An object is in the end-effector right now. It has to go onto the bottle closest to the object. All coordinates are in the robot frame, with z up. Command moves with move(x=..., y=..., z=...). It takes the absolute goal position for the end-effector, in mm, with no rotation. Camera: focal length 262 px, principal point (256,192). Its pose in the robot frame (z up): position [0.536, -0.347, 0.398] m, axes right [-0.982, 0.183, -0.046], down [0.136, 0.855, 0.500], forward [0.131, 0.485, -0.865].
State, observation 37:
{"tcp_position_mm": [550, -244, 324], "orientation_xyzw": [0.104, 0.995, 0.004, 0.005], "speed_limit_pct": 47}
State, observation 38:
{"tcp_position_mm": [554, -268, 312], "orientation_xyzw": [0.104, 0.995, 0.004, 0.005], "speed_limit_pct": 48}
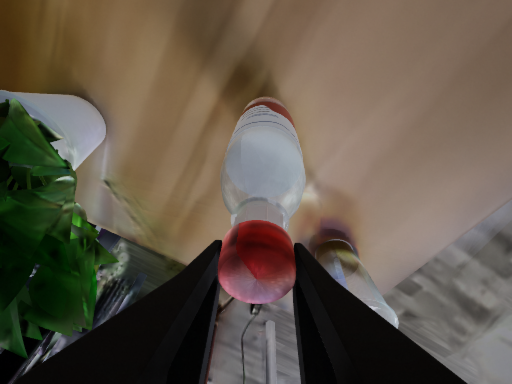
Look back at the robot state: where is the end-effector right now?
[554, -268, 312]

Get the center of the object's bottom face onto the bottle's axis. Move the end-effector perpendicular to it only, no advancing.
move(x=555, y=-263, z=312)

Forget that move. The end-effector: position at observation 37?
[550, -244, 324]
